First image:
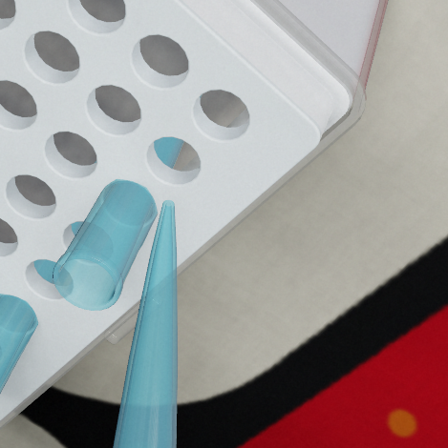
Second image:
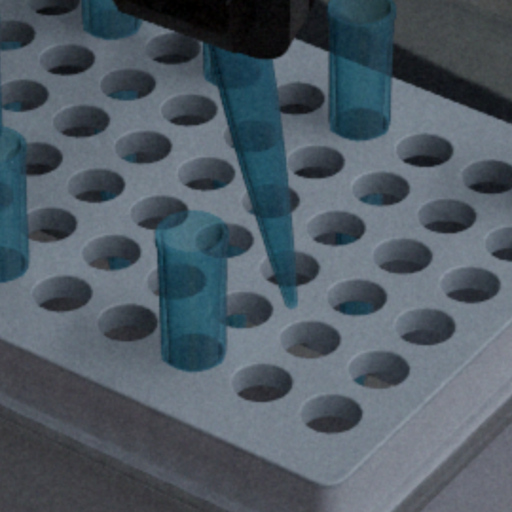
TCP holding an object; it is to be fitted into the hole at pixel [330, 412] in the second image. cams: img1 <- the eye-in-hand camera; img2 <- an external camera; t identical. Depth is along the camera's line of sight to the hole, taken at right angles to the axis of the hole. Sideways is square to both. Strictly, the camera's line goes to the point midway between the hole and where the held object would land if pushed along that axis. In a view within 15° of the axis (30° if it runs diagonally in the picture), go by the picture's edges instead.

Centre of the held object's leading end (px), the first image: [168, 204]
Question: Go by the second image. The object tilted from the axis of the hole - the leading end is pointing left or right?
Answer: Right
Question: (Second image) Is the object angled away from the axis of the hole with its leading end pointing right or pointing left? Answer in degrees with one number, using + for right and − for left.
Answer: 7.4
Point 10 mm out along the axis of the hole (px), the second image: [331, 350]
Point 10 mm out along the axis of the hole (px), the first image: [201, 155]
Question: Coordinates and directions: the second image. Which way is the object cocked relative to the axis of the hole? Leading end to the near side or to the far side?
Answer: Far side
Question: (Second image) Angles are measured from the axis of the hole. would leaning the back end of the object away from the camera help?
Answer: yes
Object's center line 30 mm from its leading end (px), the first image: [150, 390]
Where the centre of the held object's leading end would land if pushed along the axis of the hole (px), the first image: [198, 143]
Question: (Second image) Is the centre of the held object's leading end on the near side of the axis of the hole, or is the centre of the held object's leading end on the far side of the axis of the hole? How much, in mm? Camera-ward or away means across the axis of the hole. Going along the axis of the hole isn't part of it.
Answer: Far side, 2.6 mm
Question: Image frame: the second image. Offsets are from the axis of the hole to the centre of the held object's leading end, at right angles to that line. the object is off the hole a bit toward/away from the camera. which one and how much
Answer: away, 2.6 mm
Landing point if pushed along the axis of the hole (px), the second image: [291, 398]
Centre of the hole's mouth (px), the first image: [220, 116]
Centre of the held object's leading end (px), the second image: [291, 304]
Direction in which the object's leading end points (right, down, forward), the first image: [0.01, -0.74, 0.67]
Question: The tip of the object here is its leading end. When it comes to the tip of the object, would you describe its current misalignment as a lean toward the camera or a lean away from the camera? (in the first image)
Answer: Toward
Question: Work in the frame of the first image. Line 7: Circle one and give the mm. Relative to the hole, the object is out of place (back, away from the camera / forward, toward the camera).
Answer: Back, away from the camera, 5.5 mm
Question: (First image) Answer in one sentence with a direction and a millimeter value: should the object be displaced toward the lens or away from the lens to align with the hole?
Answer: It should be displaced 5.5 mm toward the lens.
